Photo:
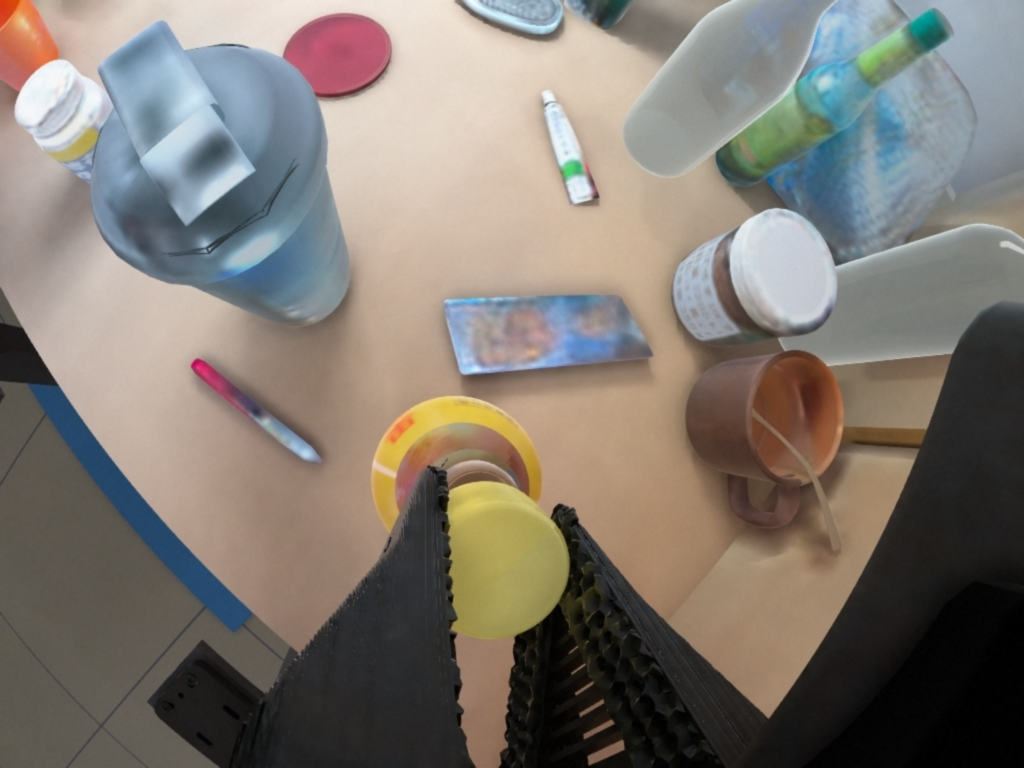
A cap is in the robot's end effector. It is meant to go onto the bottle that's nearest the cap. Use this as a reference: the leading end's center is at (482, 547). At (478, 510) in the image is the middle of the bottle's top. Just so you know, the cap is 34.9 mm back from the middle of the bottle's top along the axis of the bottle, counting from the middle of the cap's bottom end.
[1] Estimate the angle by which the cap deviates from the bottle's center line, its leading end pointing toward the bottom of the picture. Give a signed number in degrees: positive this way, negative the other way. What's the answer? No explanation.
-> -3.8
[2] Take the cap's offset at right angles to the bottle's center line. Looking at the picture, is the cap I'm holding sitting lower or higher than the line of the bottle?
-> lower
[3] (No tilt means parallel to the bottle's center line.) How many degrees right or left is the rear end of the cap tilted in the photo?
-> 1.9° right.
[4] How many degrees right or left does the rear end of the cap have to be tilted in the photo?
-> 1.9° left.
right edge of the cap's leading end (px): (548, 543)
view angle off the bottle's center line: 13.6°
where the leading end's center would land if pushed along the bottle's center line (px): (463, 516)
